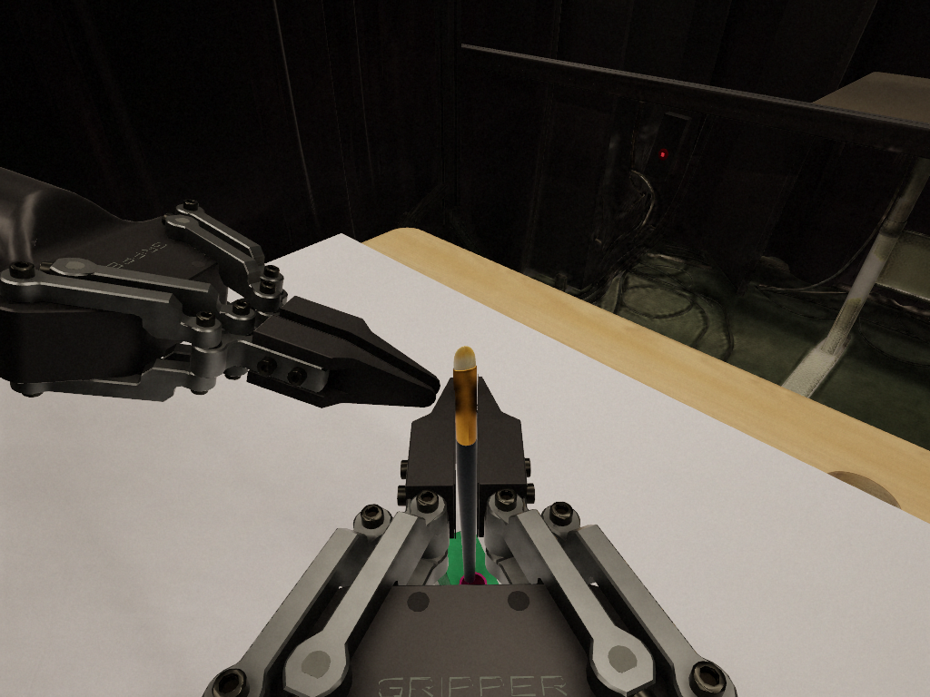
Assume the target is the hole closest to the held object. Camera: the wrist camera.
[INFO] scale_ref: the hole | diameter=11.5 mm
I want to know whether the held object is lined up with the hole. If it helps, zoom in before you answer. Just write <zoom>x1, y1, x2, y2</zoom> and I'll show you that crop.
<zoom>420, 530, 520, 630</zoom>
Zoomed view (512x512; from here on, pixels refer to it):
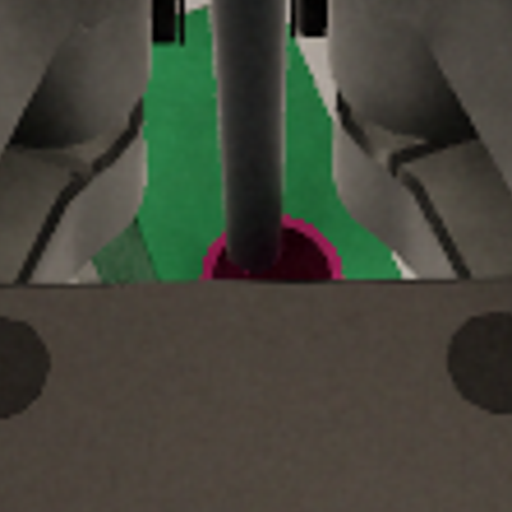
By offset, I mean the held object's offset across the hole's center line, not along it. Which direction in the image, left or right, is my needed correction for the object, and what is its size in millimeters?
Right, 1.7 mm
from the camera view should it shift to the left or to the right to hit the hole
to the right
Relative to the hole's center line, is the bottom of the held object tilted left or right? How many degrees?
right, 1°
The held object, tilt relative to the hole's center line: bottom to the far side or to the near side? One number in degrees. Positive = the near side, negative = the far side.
-5
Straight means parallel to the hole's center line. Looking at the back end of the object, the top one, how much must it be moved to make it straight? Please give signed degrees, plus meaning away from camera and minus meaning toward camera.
+5°
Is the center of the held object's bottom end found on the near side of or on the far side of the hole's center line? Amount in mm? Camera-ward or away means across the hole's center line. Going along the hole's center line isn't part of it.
far side, 2.4 mm
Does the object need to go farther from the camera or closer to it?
Closer to the camera, by 2.4 mm.
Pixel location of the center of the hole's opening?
(272,280)
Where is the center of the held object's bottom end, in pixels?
(254,250)
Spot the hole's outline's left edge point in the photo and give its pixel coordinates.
(211,280)
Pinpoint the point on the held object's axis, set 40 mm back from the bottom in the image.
(249,31)
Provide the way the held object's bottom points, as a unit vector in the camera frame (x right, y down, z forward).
[0.02, 0.74, 0.67]
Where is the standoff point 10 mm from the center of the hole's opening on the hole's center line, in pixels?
(272,221)
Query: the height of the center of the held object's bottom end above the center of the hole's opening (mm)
1.1 mm
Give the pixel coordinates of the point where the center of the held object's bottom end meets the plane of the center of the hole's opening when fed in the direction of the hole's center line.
(254,257)
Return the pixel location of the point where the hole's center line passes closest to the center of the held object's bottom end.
(272,274)
